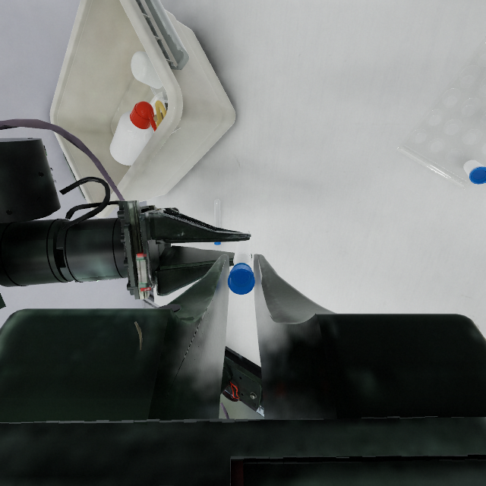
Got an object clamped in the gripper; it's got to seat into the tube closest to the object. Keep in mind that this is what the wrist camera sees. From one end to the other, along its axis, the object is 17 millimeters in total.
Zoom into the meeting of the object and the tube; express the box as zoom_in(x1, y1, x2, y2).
zoom_in(200, 220, 300, 320)
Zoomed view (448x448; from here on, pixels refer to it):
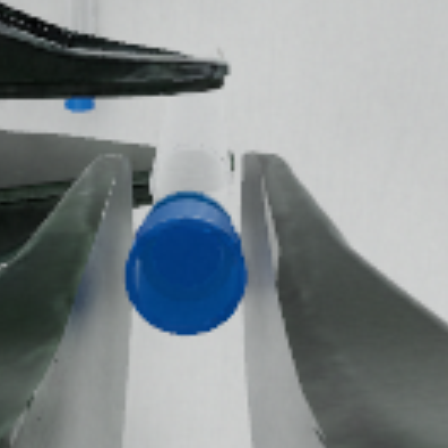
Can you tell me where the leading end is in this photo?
(188, 232)
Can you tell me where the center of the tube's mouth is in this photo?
(191, 184)
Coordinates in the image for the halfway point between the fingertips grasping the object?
(189, 142)
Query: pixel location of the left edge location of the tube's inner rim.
(152, 184)
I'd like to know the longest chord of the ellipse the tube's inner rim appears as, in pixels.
77 px
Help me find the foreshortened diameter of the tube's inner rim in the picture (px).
74 px
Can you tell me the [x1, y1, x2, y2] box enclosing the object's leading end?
[142, 187, 234, 276]
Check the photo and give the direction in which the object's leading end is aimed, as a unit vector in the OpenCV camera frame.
[0.01, -0.17, 0.98]
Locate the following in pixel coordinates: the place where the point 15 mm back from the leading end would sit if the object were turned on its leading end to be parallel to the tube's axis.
(186, 272)
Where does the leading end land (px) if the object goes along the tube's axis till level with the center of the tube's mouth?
(191, 168)
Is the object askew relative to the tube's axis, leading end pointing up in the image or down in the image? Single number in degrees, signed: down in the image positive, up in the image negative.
0
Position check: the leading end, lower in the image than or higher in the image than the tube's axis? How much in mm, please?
Higher, 2 mm
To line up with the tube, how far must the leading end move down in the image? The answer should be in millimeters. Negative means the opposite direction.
2
